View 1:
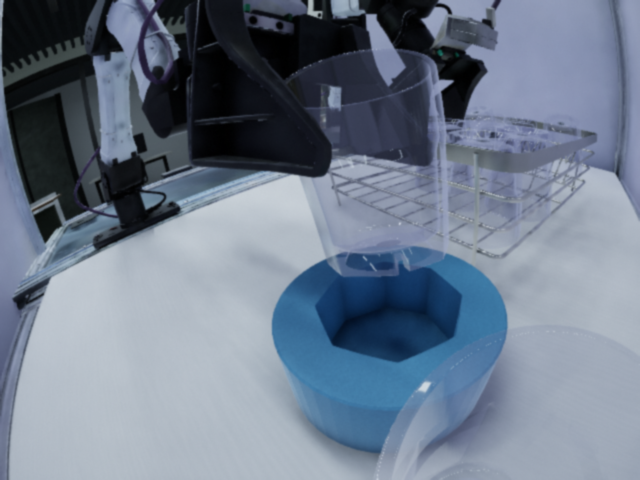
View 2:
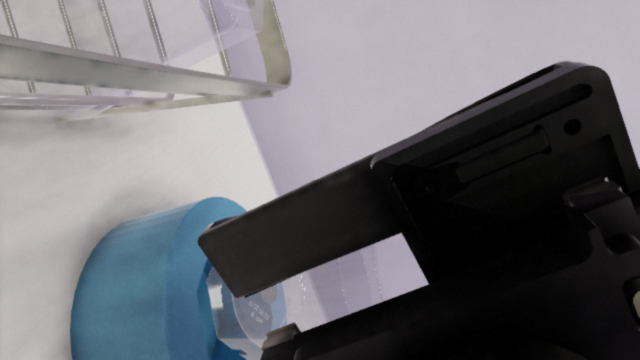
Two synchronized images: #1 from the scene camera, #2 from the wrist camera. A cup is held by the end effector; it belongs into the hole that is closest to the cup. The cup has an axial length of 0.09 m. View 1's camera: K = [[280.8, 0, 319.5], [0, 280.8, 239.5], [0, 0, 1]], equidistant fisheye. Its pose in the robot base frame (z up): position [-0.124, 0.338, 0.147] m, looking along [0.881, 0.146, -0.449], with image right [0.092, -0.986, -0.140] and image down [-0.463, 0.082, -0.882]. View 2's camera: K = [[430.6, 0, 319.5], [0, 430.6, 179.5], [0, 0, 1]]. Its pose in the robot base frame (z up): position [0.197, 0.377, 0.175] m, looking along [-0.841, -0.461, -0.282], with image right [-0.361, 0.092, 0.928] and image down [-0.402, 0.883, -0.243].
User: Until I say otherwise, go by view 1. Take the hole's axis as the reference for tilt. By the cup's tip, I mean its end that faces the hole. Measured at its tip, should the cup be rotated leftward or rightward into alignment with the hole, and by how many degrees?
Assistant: Leftward, 7°

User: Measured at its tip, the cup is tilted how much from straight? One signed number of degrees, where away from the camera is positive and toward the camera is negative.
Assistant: -14°

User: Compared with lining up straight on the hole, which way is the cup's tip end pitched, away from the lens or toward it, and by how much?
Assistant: Toward the lens, 14°

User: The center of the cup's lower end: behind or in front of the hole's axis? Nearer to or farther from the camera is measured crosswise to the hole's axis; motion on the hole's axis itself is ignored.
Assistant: Behind

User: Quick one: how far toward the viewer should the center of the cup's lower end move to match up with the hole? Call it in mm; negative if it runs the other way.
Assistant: 16.1
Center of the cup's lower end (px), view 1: (388, 254)
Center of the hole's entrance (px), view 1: (389, 302)
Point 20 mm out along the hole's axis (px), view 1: (389, 270)
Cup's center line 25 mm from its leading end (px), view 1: (381, 207)
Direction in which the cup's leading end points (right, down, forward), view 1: [0.20, 0.96, 0.20]
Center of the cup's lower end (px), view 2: (256, 292)
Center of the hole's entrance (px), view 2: (240, 306)
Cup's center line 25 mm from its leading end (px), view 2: (295, 286)
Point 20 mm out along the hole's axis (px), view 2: (272, 300)
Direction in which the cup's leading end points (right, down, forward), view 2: [-0.81, 0.26, 0.52]
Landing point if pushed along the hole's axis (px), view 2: (223, 298)
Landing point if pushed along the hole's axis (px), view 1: (389, 283)

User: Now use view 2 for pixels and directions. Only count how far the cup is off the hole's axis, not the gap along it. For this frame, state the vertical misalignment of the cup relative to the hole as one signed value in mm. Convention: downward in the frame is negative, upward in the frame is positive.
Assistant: +5.4 mm

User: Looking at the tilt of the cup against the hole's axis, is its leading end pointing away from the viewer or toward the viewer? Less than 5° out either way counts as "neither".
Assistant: Away

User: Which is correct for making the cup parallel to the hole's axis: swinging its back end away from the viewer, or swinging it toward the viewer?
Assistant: Away
